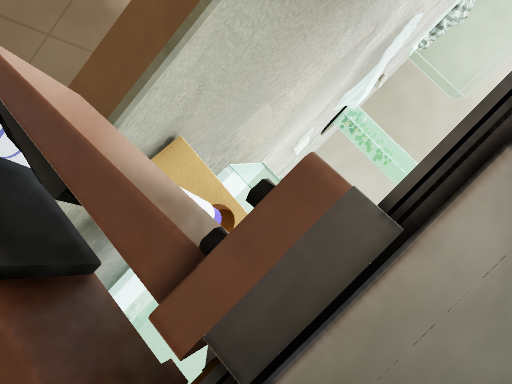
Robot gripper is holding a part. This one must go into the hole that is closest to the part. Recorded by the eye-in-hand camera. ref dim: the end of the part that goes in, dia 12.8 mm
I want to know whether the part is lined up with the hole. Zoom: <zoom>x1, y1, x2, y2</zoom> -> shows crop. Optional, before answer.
<zoom>170, 180, 270, 280</zoom>
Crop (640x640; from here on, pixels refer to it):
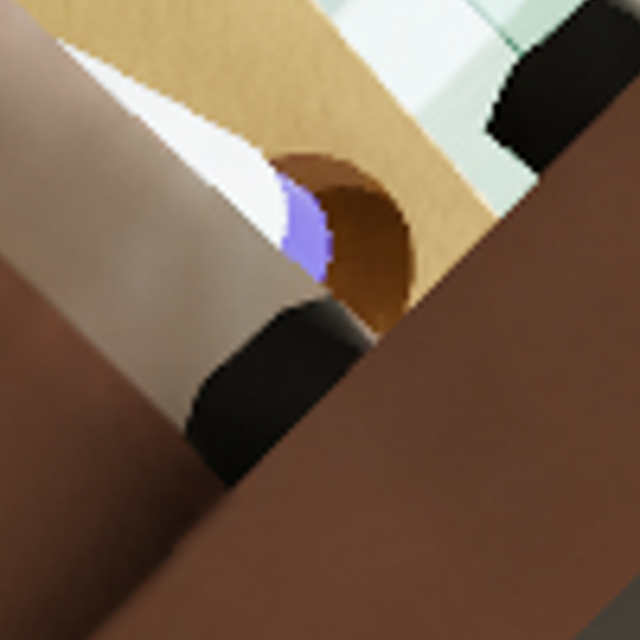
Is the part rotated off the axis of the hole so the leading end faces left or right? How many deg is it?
Can't tell exactly from this view: somewhere between 30° left and 52° right. I'd look again from closer, or from another side.
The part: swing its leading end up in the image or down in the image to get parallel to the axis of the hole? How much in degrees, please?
Hard to tell from this view: somewhere between 82° up and 1° up. I'd look again from closer, or from another side.
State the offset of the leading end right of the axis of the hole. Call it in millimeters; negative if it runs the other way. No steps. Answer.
-2.1
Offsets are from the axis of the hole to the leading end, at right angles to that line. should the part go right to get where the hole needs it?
yes
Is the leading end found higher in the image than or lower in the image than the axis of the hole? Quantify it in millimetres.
Higher, 0.4 mm
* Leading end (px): (258, 256)
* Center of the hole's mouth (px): (302, 266)
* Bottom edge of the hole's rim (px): (301, 380)
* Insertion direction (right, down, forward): [-0.01, 0.11, 0.99]
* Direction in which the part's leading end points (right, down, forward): [0.36, 0.29, 0.88]
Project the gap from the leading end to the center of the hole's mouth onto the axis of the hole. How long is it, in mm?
Hard to tell when looking along the axis: probably 0 to 15 mm. A side view would help.
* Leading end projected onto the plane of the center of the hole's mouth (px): (273, 260)
